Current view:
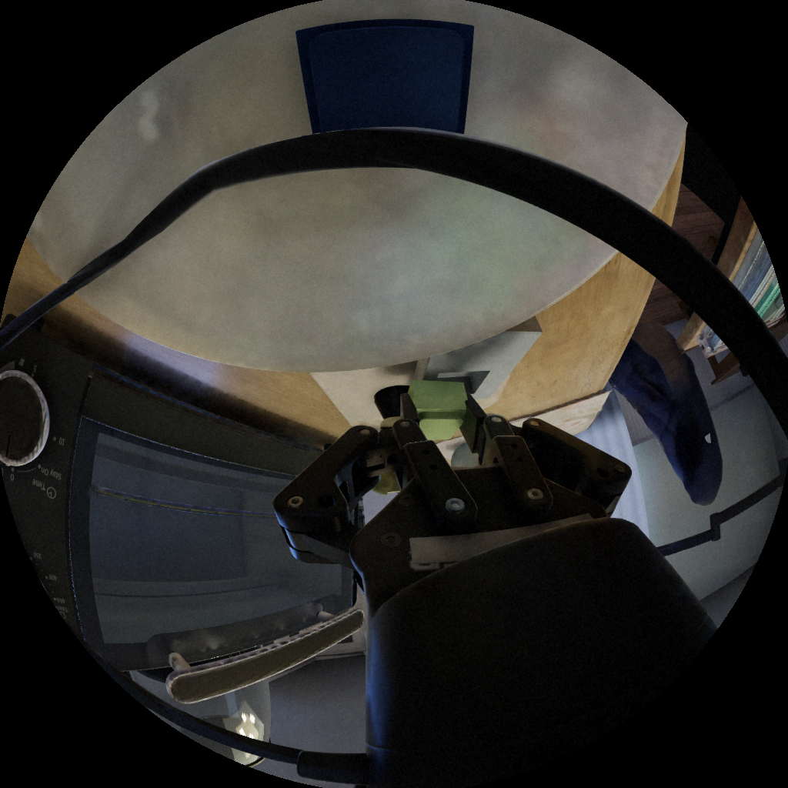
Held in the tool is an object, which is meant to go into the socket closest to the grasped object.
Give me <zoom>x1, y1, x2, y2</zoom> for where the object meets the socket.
<zoom>330, 270, 560, 500</zoom>
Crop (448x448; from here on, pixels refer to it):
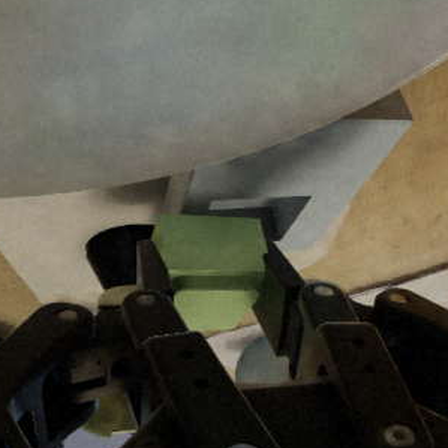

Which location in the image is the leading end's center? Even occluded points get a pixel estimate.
x=197, y=245

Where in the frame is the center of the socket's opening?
x=249, y=222

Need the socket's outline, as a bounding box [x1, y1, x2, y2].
[192, 195, 312, 247]

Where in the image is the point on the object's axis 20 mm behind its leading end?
x=206, y=300

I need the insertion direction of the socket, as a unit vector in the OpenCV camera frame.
[-0.10, -0.90, 0.42]

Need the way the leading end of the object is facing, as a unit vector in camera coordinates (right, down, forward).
[-0.07, -0.82, 0.57]

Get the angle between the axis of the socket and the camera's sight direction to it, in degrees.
65.7°

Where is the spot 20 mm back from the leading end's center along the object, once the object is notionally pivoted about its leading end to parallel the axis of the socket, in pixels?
x=207, y=304

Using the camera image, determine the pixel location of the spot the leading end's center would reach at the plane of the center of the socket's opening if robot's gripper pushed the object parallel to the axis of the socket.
x=194, y=228

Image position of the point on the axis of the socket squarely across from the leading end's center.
x=253, y=239

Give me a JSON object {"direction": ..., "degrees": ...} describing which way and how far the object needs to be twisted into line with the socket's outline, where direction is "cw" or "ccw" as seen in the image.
{"direction": "ccw", "degrees": 6.8}

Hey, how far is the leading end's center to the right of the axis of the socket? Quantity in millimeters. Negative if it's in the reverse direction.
-18

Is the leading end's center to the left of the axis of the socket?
Yes

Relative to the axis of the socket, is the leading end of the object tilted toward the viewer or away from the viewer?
Away

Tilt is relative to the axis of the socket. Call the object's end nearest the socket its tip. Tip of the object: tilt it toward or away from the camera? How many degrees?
Toward, 9.8°

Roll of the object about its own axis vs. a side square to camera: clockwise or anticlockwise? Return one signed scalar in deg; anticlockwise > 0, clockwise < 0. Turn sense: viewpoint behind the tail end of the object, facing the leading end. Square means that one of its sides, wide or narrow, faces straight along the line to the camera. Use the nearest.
-21.1

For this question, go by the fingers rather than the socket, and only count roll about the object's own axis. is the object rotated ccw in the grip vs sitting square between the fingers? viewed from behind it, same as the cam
no

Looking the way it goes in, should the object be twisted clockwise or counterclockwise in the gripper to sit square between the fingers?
It should be twisted counterclockwise in the gripper.
